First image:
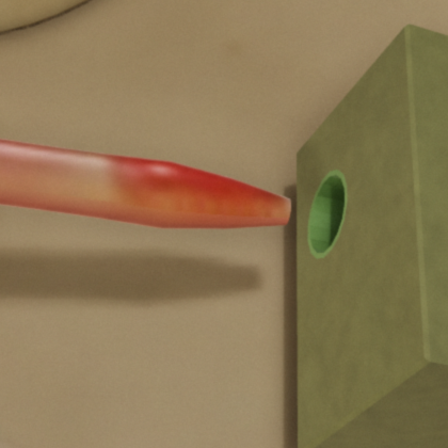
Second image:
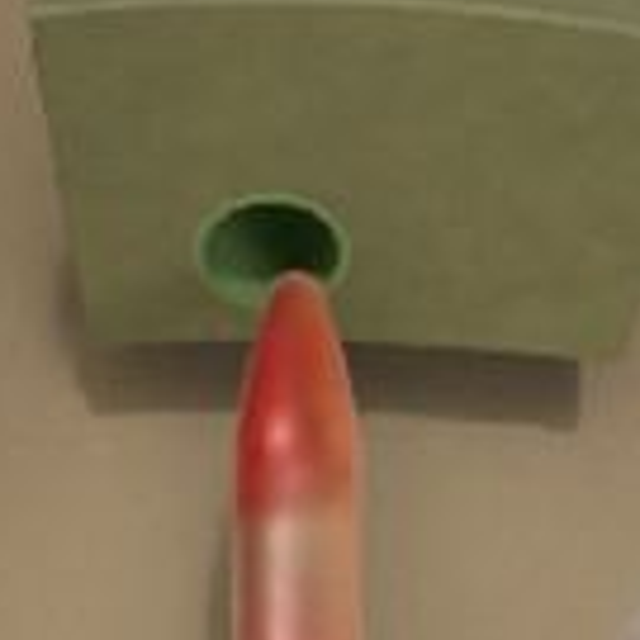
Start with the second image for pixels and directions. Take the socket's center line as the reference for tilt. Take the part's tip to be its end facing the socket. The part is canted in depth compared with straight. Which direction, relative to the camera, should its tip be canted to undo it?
Away from the camera
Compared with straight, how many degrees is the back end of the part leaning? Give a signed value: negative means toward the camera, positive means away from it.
+8°
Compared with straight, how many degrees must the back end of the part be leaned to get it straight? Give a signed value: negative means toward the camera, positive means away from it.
-8°
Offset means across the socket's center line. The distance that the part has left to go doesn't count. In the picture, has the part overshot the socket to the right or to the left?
It has overshot to the right.
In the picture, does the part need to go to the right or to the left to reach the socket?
It needs to go to the left.
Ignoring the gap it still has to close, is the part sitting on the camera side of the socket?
Yes
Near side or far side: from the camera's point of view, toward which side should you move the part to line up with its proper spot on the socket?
Far side
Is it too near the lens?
Yes
